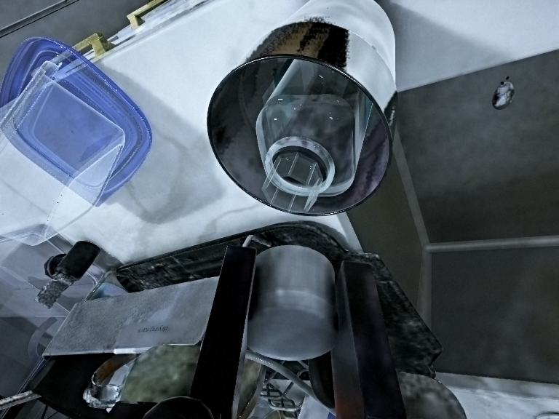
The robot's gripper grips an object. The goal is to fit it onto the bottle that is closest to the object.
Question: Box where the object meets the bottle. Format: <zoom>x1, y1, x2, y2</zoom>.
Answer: <zoom>170, 100, 470, 400</zoom>
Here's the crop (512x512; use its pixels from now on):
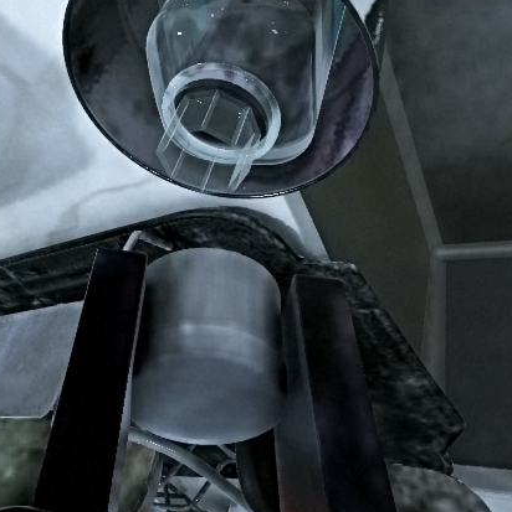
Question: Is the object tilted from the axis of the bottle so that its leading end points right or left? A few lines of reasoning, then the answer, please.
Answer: Leading end at [206, 296]
10 mm back along its center line: [204, 350]
If it were straight, that would be at [188, 351]
The difference has a component of 14.5 px right
At about 6.81 px/mm, that's 14.5 / 6.81 = 2.1 mm
Its back end leans asin(2.1 / 10) = 12° that way, so its leading end points left
Final answer: Left
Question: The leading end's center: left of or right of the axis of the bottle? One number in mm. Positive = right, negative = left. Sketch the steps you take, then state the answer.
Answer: Leading end at [206, 296], bottle at [201, 161]
Gap along the axis ≈ 27.0 mm
Pushed straight on, it lands at [245, 180]
Its miss has a component of 47.4 px right
Scale that way ≈ 5.34 px/mm
Offset = 47.4 / 5.34 = 8.9 mm
Final answer: 8.9
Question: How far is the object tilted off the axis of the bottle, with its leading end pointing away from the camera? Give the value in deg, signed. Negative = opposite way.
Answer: 9
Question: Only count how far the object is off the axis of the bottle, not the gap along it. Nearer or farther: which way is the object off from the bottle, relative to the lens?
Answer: Farther
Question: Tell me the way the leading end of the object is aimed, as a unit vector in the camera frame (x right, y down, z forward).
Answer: [0.05, -0.65, 0.76]
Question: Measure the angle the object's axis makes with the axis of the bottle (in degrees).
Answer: 15
